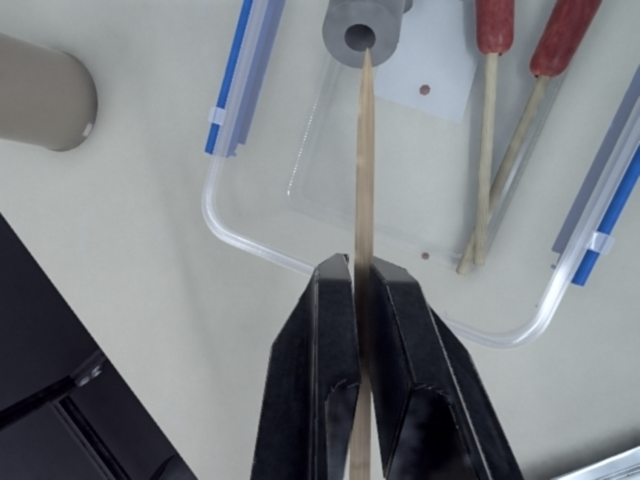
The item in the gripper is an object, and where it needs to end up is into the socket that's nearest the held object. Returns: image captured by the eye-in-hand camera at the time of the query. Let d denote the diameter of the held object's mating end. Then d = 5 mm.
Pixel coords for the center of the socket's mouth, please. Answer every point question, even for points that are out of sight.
[359, 38]

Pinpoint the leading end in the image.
[367, 46]

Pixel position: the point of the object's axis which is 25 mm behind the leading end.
[366, 123]

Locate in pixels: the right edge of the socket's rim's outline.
[375, 41]

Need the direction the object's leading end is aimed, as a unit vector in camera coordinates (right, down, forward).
[0.04, -0.98, 0.19]

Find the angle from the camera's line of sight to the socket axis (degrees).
40.7

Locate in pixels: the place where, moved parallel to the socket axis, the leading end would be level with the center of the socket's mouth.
[371, 29]

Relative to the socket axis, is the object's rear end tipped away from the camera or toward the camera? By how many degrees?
9.0° away

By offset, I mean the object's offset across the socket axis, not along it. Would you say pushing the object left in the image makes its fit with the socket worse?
No

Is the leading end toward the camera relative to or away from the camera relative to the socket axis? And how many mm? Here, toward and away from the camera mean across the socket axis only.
4 mm toward

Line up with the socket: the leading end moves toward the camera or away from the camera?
Away

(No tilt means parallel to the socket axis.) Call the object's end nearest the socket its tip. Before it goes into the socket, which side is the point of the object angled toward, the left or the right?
It's angled toward the left.

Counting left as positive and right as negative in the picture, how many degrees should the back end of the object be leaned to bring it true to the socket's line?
8.7°
